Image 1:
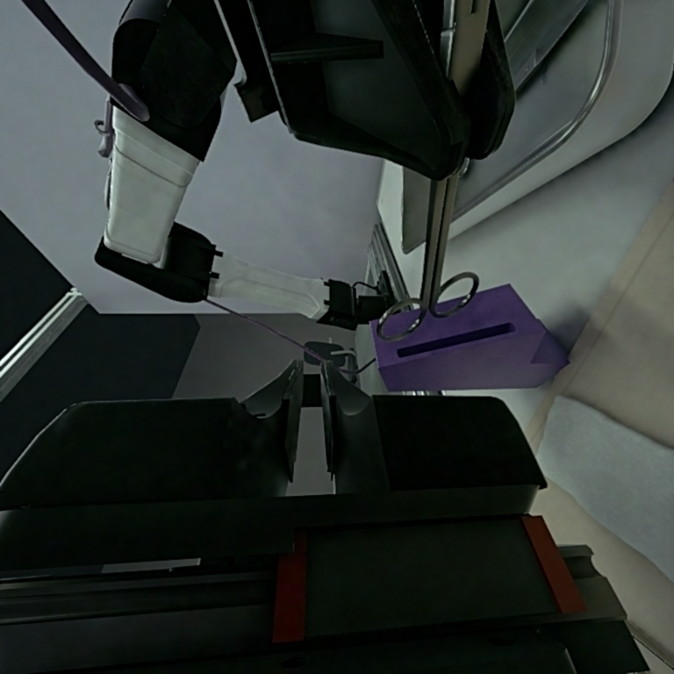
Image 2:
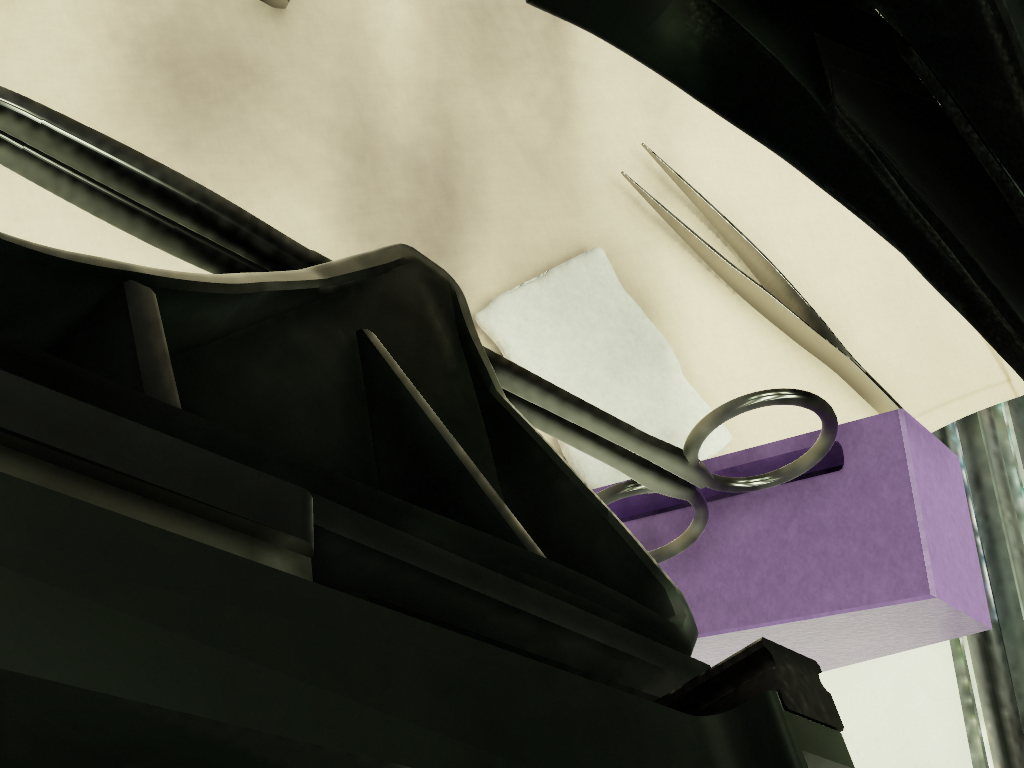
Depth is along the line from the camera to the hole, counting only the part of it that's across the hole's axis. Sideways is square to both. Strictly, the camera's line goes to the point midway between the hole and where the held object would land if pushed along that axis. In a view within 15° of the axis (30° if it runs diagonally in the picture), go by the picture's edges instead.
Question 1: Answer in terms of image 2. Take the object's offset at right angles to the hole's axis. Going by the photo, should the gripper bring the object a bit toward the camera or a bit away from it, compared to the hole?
A bit away from the camera, 14.6 mm.

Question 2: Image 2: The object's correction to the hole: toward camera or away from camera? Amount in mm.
Away from camera, 14.6 mm.

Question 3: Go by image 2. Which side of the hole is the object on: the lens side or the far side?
the lens side

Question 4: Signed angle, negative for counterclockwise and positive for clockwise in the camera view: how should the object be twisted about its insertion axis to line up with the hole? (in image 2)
18°

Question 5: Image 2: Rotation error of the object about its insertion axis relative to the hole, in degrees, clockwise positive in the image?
-18

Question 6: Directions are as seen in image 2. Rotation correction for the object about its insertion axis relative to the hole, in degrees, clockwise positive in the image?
+18

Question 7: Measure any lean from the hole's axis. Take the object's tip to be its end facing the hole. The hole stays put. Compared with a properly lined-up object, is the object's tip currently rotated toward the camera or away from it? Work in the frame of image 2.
The tip is rotated 8° toward the camera.
